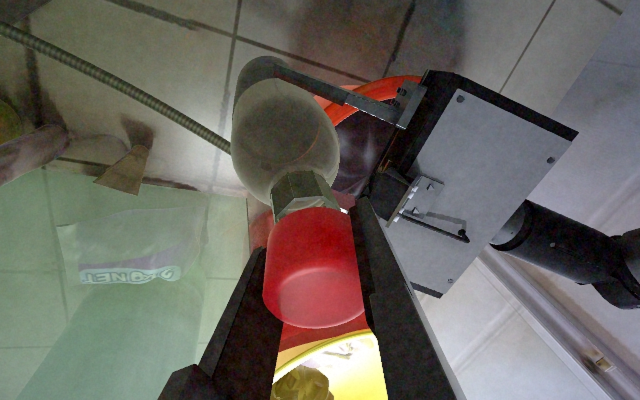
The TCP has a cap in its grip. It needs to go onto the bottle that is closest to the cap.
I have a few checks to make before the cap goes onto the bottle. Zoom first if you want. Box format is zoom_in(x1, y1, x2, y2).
zoom_in(220, 140, 410, 330)
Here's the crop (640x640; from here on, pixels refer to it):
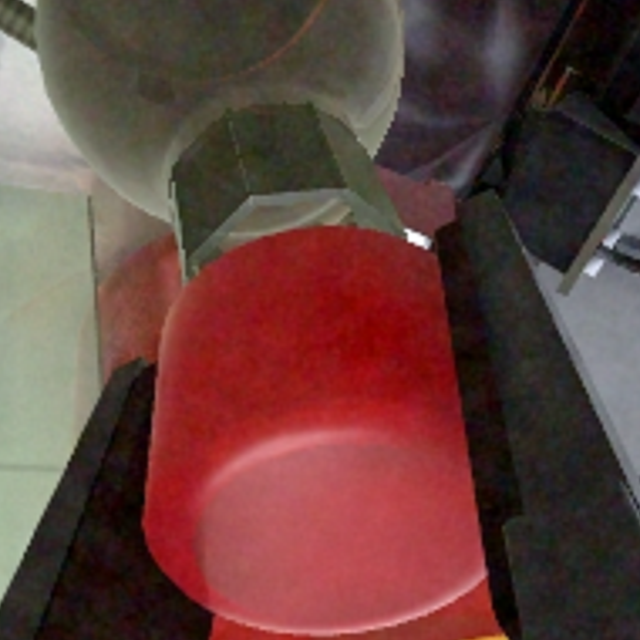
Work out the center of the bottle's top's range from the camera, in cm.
10.5 cm
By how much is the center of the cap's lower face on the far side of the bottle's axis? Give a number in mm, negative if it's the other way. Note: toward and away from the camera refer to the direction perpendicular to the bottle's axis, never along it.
-1.4
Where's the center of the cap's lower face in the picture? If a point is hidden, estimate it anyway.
[321, 340]
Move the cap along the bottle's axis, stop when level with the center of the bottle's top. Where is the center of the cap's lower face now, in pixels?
[300, 273]
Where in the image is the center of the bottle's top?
[298, 285]
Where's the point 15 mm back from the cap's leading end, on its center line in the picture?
[333, 461]
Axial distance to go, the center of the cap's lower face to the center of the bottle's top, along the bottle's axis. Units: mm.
11.1 mm
